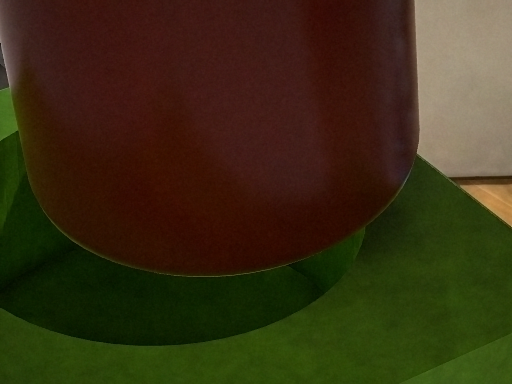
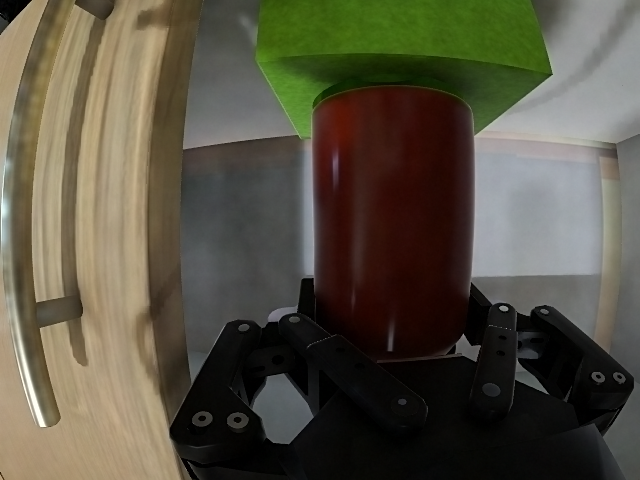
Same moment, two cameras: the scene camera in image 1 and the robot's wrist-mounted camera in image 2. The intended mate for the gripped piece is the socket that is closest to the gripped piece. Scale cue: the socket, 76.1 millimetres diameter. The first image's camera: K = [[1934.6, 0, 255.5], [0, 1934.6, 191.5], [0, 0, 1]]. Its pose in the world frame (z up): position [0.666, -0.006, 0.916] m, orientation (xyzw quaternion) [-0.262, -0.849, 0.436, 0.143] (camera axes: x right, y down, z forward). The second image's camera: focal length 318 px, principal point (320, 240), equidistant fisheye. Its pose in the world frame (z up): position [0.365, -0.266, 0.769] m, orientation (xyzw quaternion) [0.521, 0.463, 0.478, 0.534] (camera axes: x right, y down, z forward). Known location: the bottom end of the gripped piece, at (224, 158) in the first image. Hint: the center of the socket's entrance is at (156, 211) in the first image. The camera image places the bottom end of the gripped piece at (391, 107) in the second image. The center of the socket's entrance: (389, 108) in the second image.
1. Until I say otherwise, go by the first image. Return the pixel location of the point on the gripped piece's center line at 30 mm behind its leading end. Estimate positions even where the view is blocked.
(208, 23)

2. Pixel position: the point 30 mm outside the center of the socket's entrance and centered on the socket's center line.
(154, 70)

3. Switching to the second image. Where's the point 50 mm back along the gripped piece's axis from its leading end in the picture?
(393, 218)

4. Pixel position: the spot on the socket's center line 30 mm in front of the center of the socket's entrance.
(391, 166)

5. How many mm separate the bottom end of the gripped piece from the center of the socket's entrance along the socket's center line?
6 mm

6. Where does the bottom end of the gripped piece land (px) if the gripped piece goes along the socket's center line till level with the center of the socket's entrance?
(391, 96)

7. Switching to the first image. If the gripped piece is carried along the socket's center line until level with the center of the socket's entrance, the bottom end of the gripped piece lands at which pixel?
(224, 183)

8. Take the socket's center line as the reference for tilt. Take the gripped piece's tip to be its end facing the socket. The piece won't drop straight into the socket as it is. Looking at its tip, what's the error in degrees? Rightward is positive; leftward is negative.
+6°

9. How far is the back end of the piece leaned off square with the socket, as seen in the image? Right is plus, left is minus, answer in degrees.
-6°

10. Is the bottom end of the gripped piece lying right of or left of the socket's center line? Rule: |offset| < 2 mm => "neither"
right

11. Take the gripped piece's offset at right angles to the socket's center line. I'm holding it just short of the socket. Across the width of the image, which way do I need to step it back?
To the left.

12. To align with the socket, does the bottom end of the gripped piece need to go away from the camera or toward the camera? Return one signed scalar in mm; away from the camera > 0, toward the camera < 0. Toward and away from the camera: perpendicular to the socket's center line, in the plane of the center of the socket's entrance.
-9

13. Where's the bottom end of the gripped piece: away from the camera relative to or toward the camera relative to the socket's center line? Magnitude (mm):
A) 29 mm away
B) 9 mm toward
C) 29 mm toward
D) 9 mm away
D

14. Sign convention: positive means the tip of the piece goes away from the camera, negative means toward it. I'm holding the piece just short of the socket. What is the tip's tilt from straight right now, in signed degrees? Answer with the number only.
4

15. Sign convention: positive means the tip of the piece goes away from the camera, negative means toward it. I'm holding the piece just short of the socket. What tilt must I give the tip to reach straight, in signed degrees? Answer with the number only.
-4

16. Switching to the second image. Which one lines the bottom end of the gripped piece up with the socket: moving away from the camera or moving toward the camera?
away
